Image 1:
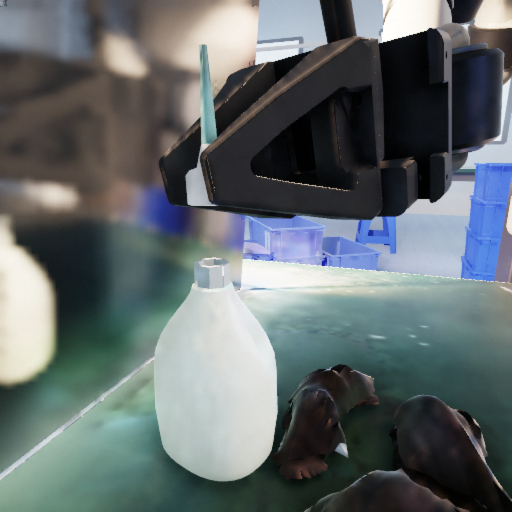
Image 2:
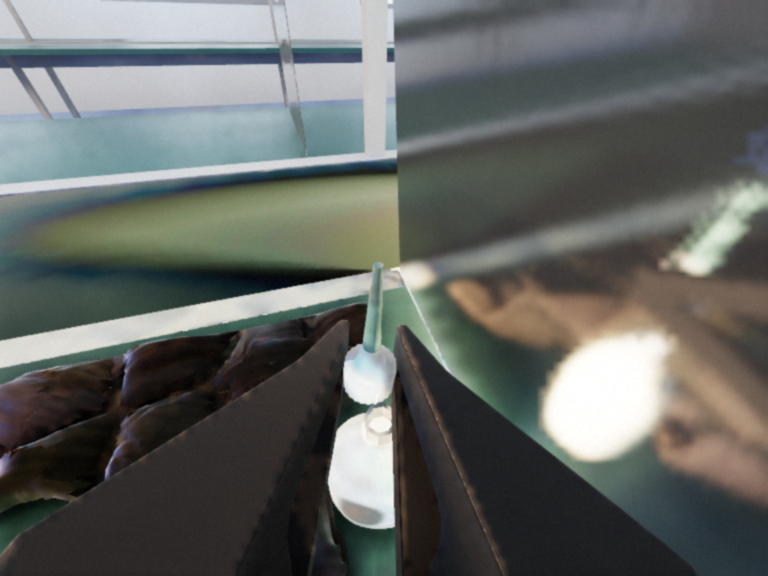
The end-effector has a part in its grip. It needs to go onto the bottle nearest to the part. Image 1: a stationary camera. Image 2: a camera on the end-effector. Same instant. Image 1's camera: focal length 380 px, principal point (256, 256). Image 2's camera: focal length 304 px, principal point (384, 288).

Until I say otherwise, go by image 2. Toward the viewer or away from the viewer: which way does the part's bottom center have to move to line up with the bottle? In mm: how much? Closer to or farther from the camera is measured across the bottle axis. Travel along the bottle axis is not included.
Toward, 3 mm
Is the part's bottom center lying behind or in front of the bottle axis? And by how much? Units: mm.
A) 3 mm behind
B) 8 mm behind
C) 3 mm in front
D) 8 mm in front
A
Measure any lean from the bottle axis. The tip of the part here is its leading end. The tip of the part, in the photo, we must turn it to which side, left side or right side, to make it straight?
right
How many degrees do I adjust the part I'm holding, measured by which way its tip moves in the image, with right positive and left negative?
4°
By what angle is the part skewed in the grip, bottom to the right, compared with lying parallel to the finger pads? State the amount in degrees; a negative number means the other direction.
+1
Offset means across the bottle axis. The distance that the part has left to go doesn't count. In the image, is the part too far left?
Yes
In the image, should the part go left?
No
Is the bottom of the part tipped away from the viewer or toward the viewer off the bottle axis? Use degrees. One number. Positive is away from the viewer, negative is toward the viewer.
+1
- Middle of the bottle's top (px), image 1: (211, 262)
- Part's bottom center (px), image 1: (213, 204)
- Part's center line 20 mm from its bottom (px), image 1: (209, 139)
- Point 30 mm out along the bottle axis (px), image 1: (209, 173)
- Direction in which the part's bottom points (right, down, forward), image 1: [0.04, 0.98, 0.21]
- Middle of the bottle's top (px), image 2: (380, 419)
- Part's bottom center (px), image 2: (368, 380)
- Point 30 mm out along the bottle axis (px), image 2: (381, 371)
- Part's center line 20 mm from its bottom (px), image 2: (371, 341)
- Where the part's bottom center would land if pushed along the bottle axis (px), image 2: (369, 412)
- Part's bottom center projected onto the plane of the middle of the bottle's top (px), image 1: (215, 265)
